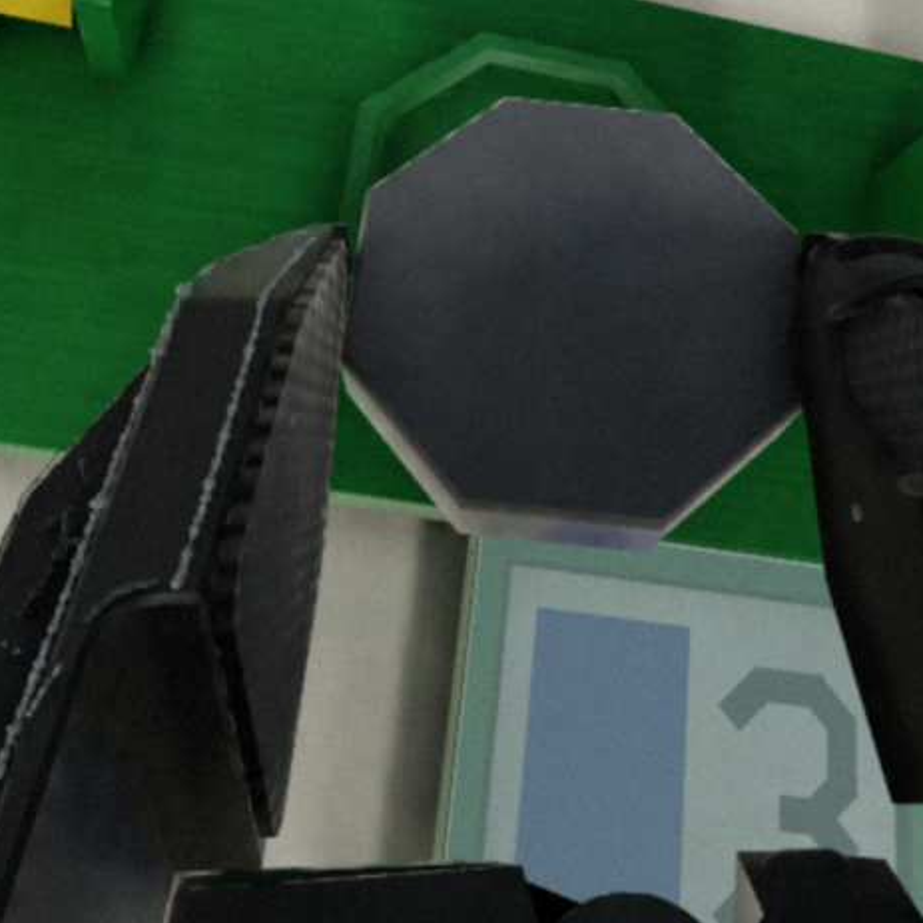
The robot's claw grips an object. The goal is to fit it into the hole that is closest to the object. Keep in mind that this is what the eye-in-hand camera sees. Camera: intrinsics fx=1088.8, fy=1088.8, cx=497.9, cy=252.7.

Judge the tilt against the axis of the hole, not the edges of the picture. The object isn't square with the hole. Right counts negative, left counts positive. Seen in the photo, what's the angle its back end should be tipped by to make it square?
-9°

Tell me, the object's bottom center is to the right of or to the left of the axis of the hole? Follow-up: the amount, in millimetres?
4 mm left

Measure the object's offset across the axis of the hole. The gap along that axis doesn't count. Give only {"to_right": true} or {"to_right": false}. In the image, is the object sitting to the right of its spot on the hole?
{"to_right": false}

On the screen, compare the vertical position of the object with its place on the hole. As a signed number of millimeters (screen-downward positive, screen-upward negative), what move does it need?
-27 mm

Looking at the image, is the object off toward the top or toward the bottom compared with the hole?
It's off toward the bottom of the image.

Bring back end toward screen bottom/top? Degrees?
Toward screen bottom, 4°
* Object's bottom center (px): (566, 335)
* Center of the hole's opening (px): (537, 209)
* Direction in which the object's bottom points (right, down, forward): [-0.04, 0.44, 0.90]
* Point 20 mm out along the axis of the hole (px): (575, 145)
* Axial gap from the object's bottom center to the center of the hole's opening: 28 mm
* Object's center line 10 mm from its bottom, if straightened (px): (593, 306)
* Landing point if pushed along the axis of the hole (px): (510, 398)
